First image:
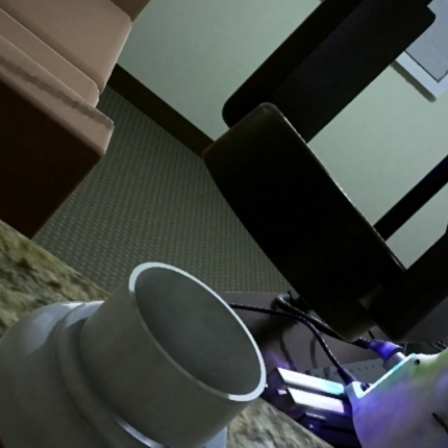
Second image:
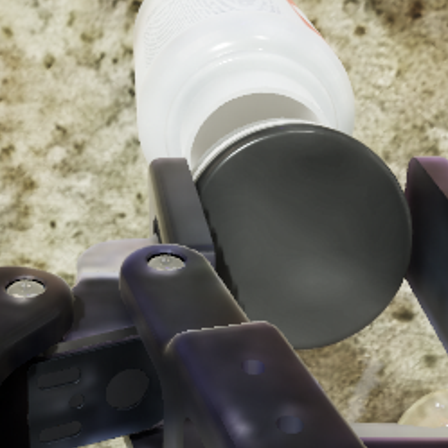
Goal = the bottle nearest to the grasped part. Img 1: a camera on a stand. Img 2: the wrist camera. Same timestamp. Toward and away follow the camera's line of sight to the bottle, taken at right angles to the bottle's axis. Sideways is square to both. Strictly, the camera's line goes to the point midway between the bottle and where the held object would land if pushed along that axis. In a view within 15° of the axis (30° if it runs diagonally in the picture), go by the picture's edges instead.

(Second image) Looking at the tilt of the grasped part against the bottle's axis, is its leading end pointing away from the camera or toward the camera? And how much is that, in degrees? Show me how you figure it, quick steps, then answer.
Leading end at (283, 223)
10 mm back along its center line: (293, 234)
If it were straight, that would be at (292, 248)
The difference has a component of 11.5 px toward the camera
At about 5.07 px/mm, that's 11.5 / 5.07 = 2.3 mm
Its rear end leans asin(2.3 / 10) = 13° that way, so its leading end points away from the camera
So: away, 13°

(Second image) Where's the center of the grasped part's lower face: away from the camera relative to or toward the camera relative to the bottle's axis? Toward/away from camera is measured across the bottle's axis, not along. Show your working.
The second image: leading end at (283, 223), bottle at (260, 159)
The first image: leading end at (276, 246), bottle at (199, 327)
Let g be the gap along the axis, d the offset away from the second image's camera, and s the offset to the right in the second image
s ≈ -0.2 mm
In the second image it looks 12.8 mm out along the axis: 0.39 g + 0.92 d = 12.8
In the first image it looks 18.3 mm out along the axis: 0.89 g - 0.45 d - 0.03 s = 18.3
Solving: g = 22.7 mm, d = 4.3 mm
So: away

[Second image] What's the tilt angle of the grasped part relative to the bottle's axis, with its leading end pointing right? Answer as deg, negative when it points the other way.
-6
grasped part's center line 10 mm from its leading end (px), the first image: (324, 209)
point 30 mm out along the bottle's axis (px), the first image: (314, 213)
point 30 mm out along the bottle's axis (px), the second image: (283, 221)
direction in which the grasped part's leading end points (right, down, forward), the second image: [0.02, -0.08, 1.00]
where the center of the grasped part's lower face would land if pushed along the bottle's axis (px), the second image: (265, 176)
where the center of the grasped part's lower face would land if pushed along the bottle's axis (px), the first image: (190, 333)
